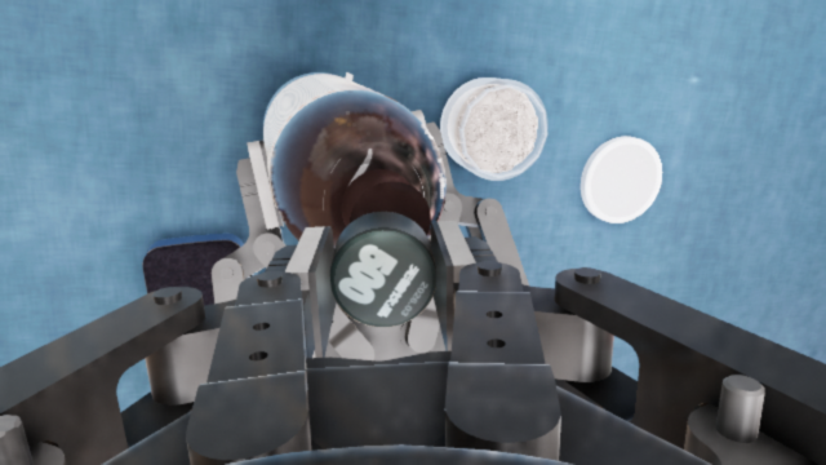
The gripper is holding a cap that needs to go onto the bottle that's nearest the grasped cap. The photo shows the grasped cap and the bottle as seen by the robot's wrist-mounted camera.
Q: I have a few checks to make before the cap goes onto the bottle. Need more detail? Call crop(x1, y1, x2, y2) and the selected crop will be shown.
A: crop(280, 150, 520, 390)
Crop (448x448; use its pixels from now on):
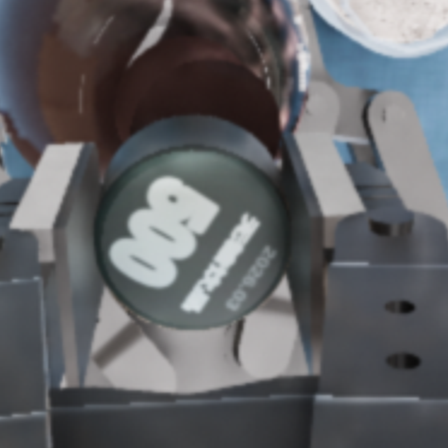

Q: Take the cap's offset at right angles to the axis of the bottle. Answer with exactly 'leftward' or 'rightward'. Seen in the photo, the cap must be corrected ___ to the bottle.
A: rightward

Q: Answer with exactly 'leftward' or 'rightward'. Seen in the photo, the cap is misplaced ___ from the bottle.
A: leftward

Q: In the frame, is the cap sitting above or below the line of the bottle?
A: Below

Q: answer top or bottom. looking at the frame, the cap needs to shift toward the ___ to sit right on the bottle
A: top

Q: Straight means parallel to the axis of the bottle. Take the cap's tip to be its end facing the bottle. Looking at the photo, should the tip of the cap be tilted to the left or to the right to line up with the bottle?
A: To the left.

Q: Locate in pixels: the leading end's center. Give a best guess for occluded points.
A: (192, 202)

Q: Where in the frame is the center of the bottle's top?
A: (207, 135)

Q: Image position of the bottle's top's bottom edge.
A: (208, 208)

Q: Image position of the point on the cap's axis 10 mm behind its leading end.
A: (193, 228)

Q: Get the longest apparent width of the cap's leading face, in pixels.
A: 184

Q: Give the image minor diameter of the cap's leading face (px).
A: 170

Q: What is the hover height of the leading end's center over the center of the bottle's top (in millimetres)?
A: 5.1

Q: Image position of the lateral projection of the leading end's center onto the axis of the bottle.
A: (214, 144)

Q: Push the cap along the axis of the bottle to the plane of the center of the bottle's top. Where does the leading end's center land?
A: (186, 191)

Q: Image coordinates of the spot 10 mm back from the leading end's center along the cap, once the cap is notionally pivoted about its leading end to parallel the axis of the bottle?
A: (207, 226)
